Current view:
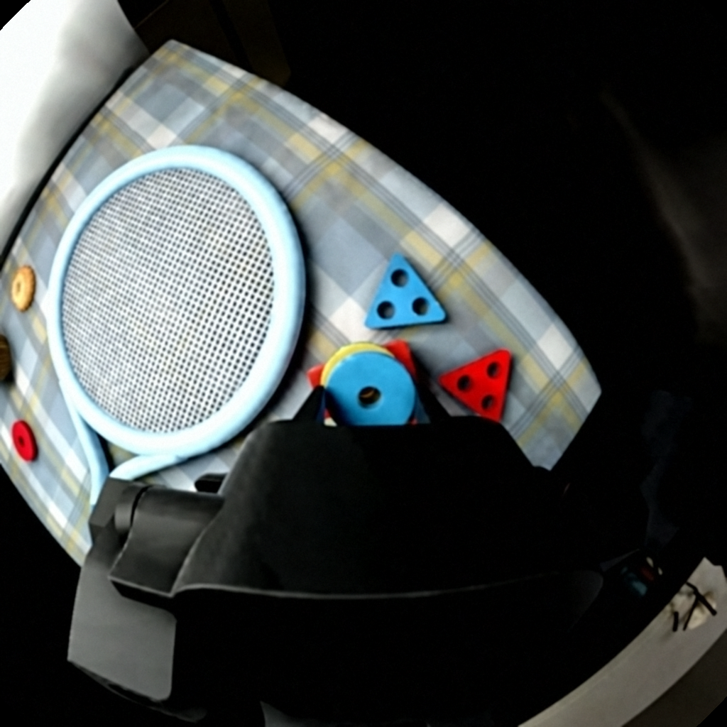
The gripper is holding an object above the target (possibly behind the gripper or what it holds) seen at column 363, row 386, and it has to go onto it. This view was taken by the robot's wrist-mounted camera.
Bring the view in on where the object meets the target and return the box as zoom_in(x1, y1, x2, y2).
zoom_in(290, 310, 450, 470)
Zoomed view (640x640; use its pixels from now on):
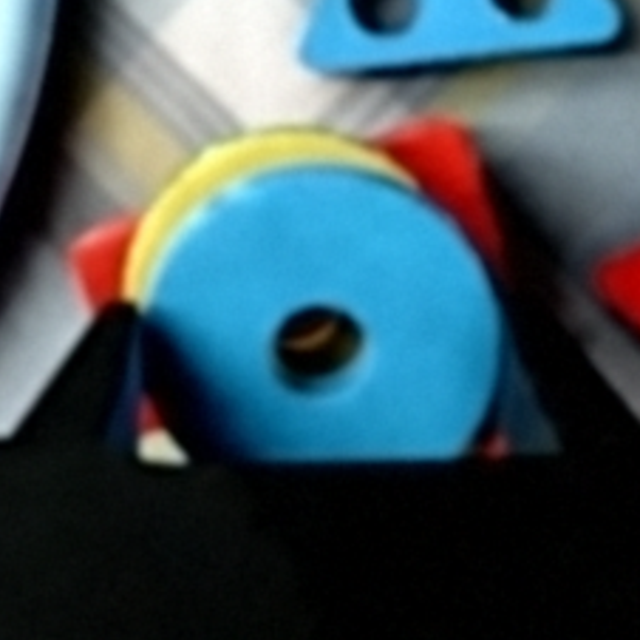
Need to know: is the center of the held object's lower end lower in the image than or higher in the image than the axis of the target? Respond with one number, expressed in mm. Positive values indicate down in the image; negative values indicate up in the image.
2.5
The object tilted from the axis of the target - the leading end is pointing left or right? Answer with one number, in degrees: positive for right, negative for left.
0
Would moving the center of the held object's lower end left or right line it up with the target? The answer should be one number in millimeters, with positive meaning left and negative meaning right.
3.1
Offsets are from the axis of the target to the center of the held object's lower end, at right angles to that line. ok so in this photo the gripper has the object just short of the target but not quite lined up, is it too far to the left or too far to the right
too far to the right
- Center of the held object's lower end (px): (319, 331)
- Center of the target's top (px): (294, 304)
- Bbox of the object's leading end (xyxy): [144, 160, 491, 487]
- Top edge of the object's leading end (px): (320, 159)
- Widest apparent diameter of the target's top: 339 px
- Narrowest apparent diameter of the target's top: 331 px
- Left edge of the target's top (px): (123, 303)
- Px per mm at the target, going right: 7.7
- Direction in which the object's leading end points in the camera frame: [-0.01, -0.26, 0.97]
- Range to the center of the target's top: 17.6 cm
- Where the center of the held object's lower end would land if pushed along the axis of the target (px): (318, 323)
